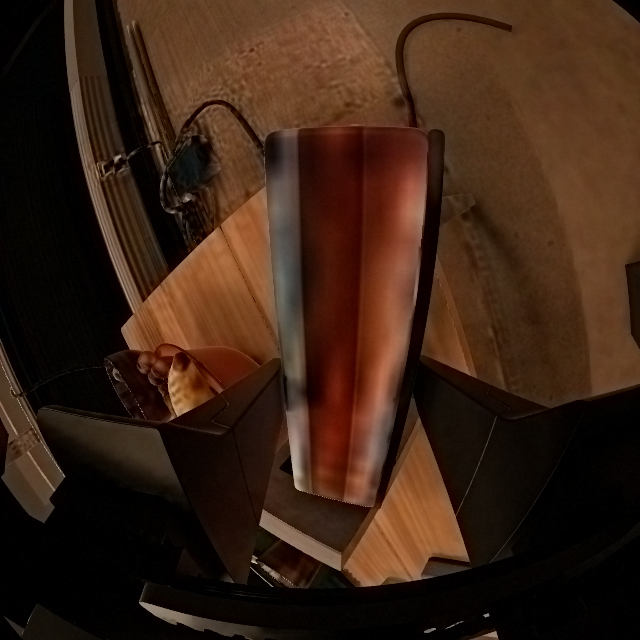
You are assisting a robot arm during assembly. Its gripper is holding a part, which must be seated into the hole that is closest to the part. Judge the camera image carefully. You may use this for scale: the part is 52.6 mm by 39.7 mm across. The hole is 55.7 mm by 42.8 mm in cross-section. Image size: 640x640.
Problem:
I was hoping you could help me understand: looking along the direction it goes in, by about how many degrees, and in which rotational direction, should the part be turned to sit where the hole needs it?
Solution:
14° clockwise
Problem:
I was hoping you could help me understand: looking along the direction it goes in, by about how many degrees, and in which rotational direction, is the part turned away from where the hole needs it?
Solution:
14° counterclockwise
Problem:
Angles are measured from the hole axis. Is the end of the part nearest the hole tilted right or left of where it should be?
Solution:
left
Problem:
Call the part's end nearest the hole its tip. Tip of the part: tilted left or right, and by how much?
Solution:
Left by 2°
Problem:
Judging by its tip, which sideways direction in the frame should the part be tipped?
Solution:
Right
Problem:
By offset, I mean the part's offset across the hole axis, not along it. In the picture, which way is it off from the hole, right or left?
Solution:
right
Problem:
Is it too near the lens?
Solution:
Yes
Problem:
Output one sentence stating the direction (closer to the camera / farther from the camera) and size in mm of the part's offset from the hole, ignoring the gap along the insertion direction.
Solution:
The part is 11 mm closer to the camera.
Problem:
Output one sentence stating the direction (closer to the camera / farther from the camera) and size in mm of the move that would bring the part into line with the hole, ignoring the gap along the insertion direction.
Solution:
Move it 11 mm farther from the camera.
